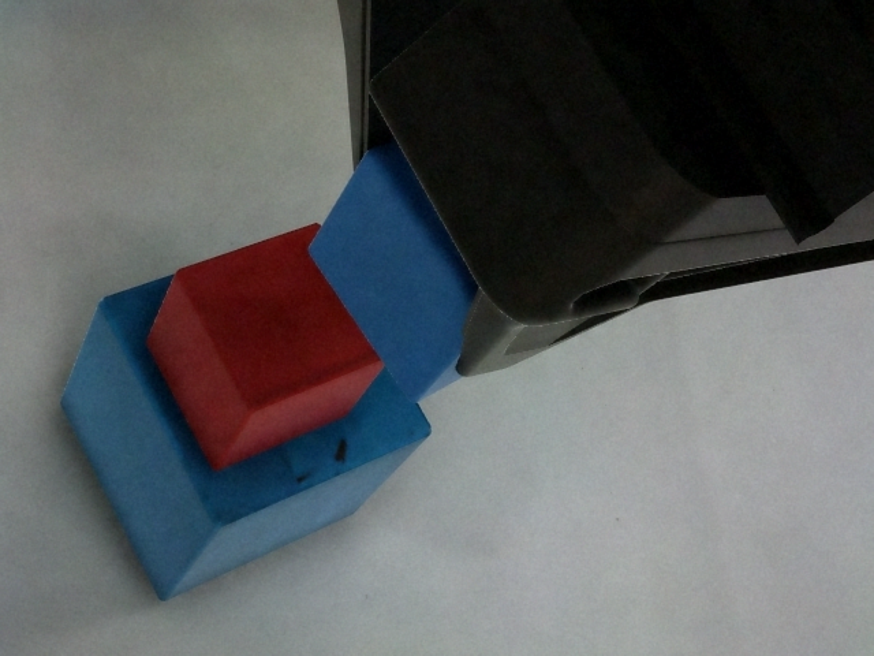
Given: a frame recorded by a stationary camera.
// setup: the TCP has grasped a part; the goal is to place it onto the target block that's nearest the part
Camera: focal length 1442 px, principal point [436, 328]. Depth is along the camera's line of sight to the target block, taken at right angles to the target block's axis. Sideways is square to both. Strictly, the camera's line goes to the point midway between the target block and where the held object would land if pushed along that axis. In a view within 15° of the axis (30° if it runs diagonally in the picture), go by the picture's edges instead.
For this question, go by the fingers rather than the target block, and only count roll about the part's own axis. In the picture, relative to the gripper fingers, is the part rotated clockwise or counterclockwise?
It's rotated counterclockwise.
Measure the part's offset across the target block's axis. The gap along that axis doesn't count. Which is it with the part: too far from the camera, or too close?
Too close to the camera, 0.8 mm.
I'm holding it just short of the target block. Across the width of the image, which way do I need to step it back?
To the left.
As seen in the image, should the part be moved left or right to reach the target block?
Left
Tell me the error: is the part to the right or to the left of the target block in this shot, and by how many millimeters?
To the right, 17.1 millimeters
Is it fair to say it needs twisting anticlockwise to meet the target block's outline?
No
